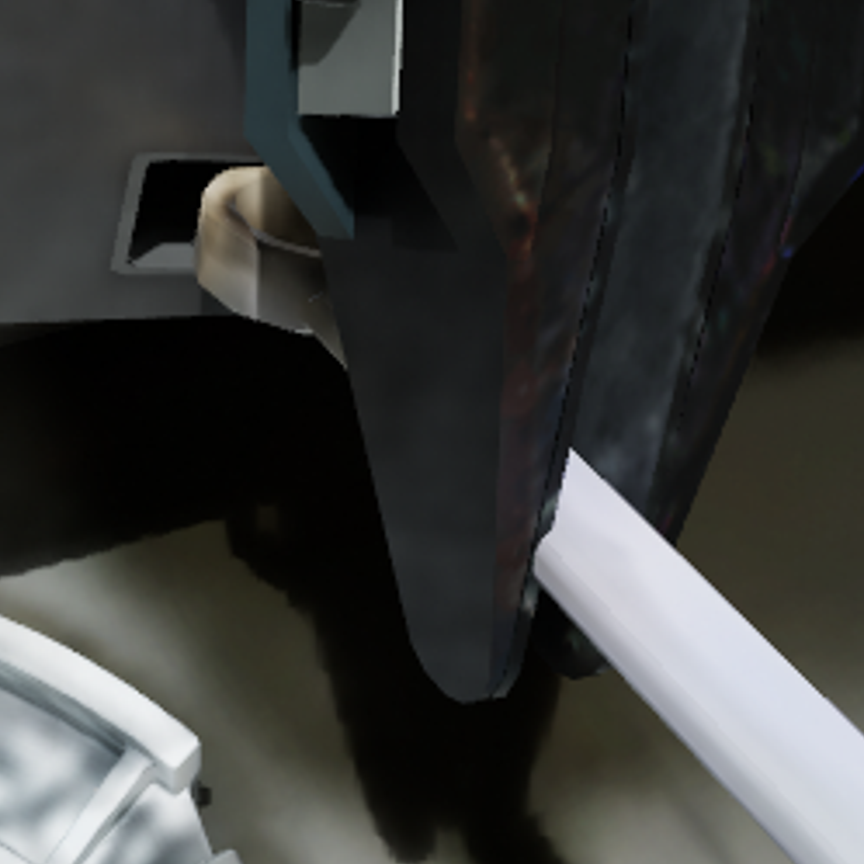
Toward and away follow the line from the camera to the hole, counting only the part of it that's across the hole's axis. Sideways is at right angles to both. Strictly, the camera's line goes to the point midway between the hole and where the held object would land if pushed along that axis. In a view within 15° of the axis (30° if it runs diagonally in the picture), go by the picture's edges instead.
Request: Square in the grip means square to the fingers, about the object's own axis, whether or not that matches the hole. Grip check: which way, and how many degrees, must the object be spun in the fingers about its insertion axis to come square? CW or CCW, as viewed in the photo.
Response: CW 4°
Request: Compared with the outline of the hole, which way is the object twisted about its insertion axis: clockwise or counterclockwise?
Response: It's twisted counterclockwise.
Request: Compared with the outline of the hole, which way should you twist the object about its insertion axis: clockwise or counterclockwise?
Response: Twist it clockwise.
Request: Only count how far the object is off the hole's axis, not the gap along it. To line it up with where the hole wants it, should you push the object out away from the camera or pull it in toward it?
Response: Push out
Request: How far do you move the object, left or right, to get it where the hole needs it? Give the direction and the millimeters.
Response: 1.5 mm left
